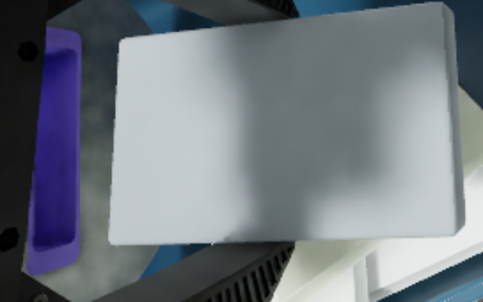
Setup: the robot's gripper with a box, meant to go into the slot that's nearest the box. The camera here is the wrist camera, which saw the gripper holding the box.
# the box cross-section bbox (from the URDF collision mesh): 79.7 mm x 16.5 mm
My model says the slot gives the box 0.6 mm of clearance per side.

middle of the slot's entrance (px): (56,144)
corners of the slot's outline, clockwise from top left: (37,44), (77,49), (75,242), (32,254)
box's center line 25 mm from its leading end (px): (183,133)
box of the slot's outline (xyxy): [32, 44, 77, 254]

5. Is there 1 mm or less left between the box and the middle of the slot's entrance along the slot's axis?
no
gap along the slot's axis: 32.2 mm
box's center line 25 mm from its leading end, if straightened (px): (188,130)
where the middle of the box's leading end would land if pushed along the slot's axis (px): (55,147)
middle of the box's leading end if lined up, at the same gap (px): (130,134)

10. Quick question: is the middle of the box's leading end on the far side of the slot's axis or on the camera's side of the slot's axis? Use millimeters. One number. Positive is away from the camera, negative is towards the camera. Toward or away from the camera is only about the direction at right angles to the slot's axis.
-0.7

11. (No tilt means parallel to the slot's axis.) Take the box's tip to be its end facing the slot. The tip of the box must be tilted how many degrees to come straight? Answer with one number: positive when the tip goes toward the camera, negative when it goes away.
+6°

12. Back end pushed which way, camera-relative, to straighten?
Away from the camera.

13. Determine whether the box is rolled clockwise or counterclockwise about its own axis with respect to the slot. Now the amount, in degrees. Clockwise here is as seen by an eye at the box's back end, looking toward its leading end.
1 degree clockwise

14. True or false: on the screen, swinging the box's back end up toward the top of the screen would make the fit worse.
False

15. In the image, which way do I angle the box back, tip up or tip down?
Tip down
